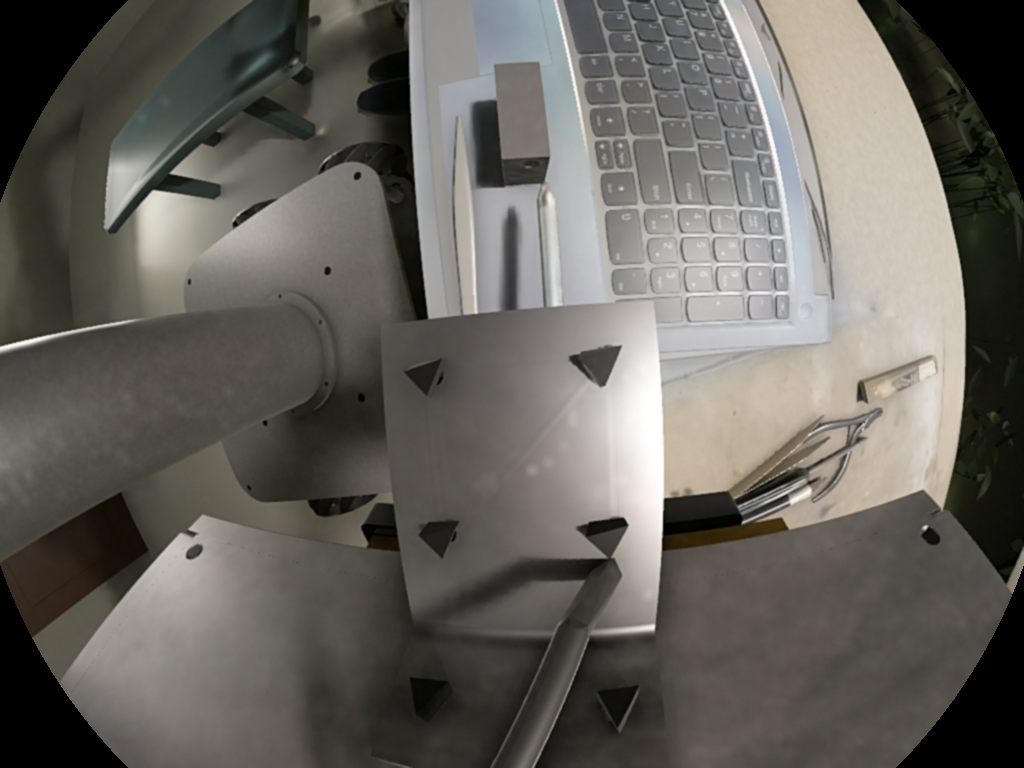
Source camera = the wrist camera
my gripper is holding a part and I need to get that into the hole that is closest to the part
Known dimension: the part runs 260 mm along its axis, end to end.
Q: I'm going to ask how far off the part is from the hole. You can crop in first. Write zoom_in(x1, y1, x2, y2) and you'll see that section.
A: zoom_in(490, 110, 620, 240)
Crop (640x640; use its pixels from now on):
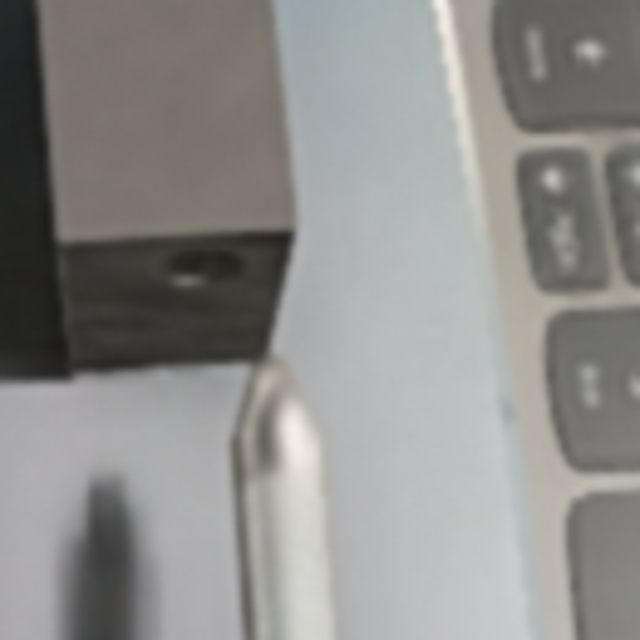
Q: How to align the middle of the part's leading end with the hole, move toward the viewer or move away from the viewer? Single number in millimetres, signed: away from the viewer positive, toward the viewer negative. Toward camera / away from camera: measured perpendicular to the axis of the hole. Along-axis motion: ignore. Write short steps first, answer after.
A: Leading end at (269, 353), hole at (200, 267)
Gap along the axis ≈ 11.8 mm
Pushed straight in, it lands at (257, 228)
Its miss has a component of 34.7 px toward the viewer
Scale that way ≈ 3.98 px/mm
Offset = 34.7 / 3.98 = 8.7 mm
Final answer: 8.7
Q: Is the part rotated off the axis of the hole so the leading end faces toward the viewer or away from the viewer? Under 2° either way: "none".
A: Away
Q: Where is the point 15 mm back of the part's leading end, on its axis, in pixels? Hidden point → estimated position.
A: (282, 508)
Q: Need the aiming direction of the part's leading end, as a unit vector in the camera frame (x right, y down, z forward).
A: [-0.04, -1.00, -0.02]
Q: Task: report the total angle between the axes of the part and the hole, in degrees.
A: 11
